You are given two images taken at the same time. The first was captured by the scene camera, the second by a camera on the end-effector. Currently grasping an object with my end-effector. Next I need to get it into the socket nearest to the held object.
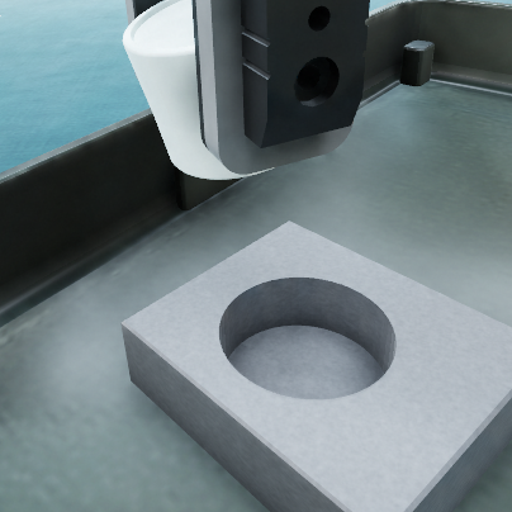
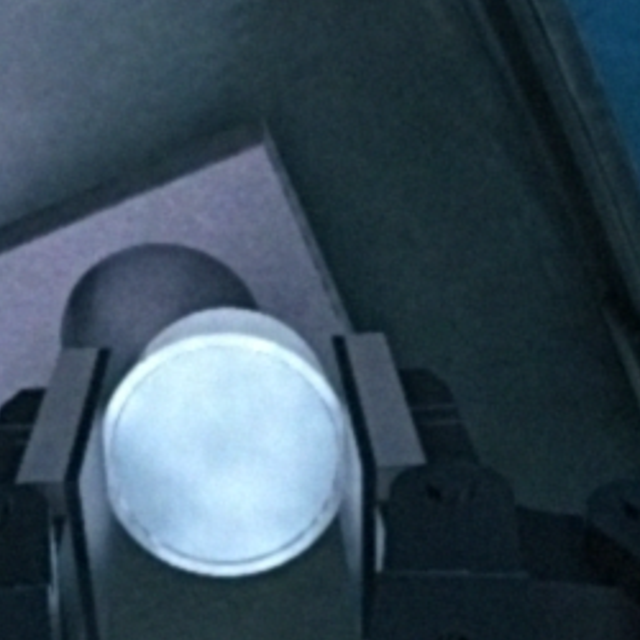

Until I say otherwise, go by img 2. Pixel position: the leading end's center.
[228, 407]

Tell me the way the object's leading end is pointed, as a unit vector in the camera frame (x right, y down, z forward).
[0.05, -0.20, 0.98]

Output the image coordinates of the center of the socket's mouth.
[161, 339]

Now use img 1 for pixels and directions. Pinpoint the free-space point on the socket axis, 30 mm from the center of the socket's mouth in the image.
[308, 203]

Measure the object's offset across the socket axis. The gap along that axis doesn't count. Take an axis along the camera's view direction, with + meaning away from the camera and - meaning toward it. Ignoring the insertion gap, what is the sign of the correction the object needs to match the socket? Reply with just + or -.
-

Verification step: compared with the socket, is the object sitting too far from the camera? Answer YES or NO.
YES

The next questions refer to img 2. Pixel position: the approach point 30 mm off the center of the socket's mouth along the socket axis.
[149, 421]

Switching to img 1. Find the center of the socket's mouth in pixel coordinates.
[304, 331]

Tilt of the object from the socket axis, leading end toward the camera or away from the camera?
Away

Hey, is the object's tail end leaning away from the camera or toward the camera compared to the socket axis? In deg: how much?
Toward, 6°

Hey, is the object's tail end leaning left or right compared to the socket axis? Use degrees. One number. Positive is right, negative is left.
-11

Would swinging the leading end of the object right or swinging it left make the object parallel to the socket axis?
Left

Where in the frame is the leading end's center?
[243, 135]

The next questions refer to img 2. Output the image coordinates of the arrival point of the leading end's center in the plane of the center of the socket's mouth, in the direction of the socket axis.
[229, 299]

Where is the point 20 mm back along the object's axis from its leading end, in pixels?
[225, 449]

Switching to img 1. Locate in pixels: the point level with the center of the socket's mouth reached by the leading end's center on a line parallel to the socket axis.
[248, 304]

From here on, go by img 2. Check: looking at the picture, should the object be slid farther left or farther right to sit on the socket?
Farther left

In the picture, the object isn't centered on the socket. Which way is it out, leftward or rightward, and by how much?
Rightward, 11 mm
